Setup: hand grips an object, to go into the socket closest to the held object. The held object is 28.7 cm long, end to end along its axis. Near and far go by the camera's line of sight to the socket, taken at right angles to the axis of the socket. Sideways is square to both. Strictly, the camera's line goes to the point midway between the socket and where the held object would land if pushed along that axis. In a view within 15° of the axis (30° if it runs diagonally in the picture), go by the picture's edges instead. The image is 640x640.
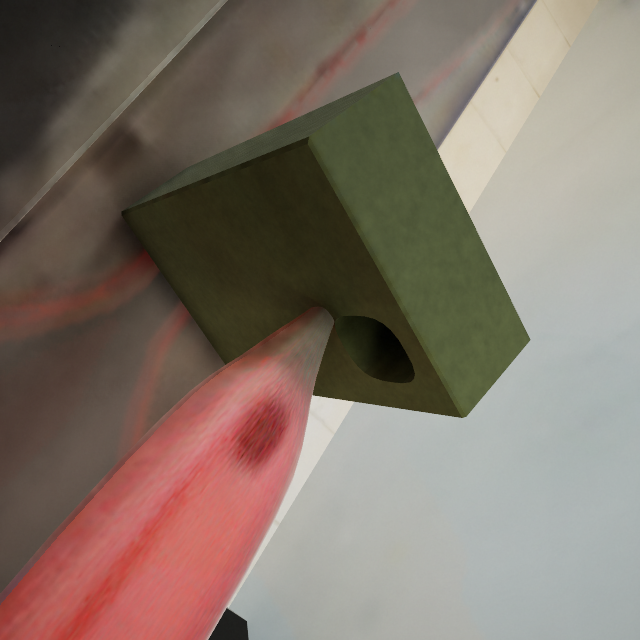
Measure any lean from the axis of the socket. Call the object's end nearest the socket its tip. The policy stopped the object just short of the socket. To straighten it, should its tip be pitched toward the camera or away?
Its tip should be pitched toward the camera.
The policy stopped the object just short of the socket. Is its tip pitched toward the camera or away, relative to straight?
Its tip is pitched away from the camera.
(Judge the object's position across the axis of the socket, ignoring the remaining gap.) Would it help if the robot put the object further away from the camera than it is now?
No
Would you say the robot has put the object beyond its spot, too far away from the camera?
Yes
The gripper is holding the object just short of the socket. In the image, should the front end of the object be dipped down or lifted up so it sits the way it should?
down
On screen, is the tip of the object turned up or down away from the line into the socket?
up
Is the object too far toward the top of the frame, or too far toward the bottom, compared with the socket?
Too far toward the top
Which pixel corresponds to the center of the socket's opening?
(373, 349)
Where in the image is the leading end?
(321, 315)
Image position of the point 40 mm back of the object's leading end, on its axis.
(161, 520)
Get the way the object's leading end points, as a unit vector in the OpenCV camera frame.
[0.51, -0.66, 0.55]
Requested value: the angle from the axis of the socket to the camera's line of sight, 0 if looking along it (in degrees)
61°
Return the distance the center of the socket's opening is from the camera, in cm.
10.7 cm
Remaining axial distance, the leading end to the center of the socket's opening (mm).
0.5 mm
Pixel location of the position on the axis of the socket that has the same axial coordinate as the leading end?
(371, 351)
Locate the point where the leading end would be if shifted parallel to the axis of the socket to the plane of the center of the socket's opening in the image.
(323, 314)
